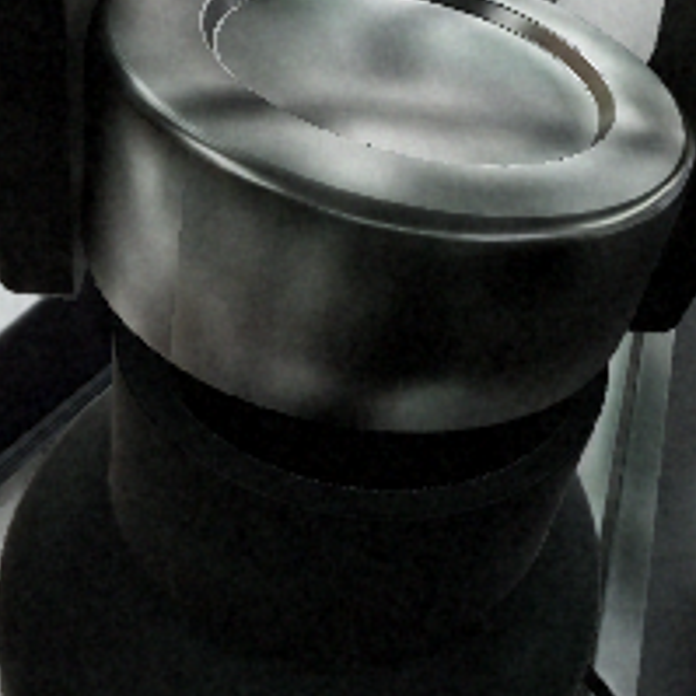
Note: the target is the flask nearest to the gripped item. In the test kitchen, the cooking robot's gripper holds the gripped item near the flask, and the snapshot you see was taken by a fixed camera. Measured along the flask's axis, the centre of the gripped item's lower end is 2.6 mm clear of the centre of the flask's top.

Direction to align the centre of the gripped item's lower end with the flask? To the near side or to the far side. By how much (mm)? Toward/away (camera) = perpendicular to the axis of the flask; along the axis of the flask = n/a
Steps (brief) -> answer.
Bottom at [380, 235], flask at [381, 313]
Gap along the axis ≈ 2.6 mm
Pushed straight on, it lands at [376, 253]
Its miss has a component of 57.3 px to the far side
Scale that way ≈ 6.14 px/mm
Offset = 57.3 / 6.14 = 9.3 mm
=> near side, 9.3 mm
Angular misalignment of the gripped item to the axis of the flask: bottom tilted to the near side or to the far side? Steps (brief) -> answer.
If it were straight, the gripped item would be seen about 53° from end-on
It's seen about 54° from end-on
Its back end leans 54 - 53 = 1° to the far side, so its bottom points to the near side
=> near side
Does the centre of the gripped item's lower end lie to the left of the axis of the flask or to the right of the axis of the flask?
left
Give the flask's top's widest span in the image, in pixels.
501 px
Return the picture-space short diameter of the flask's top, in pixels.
337 px
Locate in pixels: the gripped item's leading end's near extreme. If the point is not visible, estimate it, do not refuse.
[333, 430]
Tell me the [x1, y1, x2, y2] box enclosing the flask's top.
[111, 173, 609, 517]
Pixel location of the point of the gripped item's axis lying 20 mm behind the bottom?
[417, 70]
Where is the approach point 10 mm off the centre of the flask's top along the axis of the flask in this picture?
[399, 236]
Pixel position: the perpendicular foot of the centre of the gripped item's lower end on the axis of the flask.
[386, 294]
